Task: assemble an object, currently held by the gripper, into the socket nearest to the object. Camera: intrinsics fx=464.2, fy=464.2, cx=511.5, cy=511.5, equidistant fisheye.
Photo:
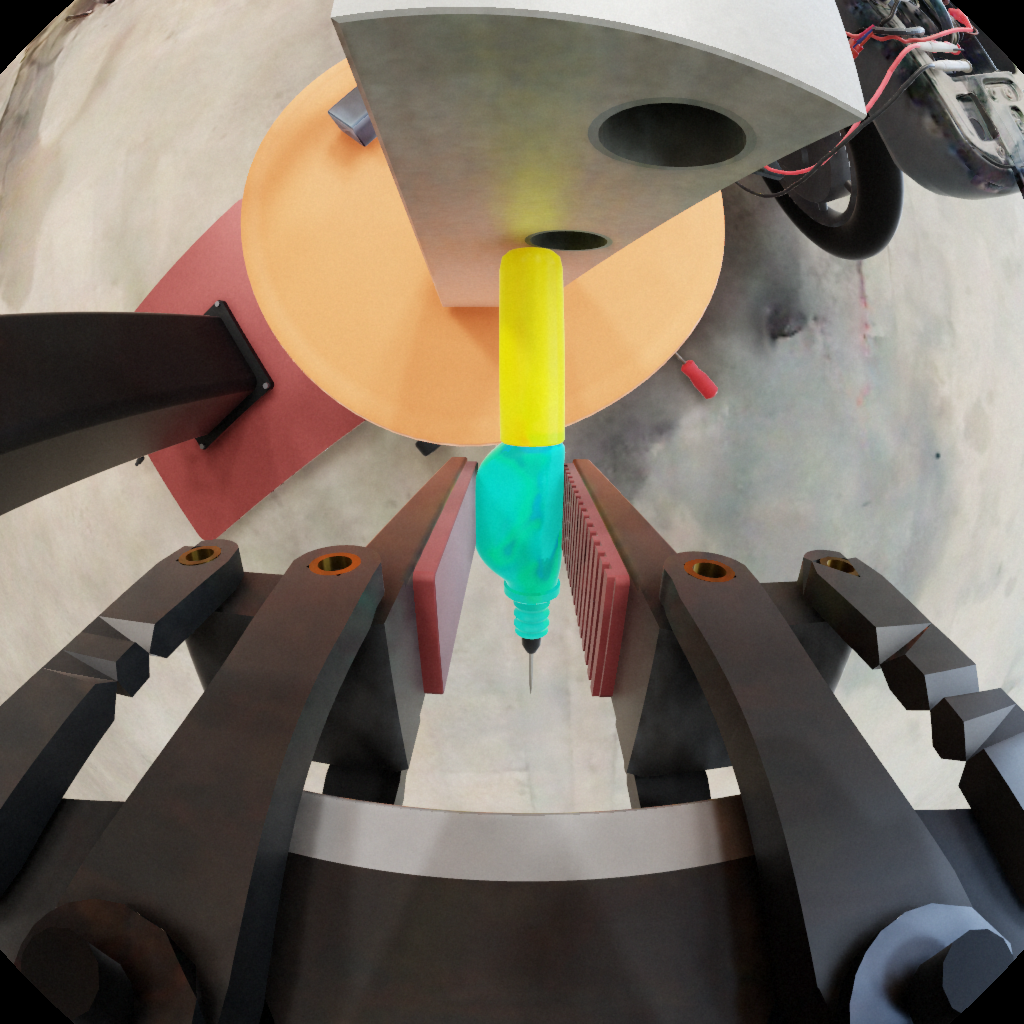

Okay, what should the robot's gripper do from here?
Move the object 9.3 mm right. Then slide it straight in.
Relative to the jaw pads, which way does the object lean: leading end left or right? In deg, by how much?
1.4 degrees left
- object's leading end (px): (530, 249)
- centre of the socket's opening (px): (568, 241)
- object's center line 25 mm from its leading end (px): (531, 346)
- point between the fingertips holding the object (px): (519, 501)
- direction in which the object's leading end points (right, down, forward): [-0.01, -0.94, -0.33]
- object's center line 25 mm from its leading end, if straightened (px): (530, 346)
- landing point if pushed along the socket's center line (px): (530, 240)
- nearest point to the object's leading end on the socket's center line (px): (568, 250)
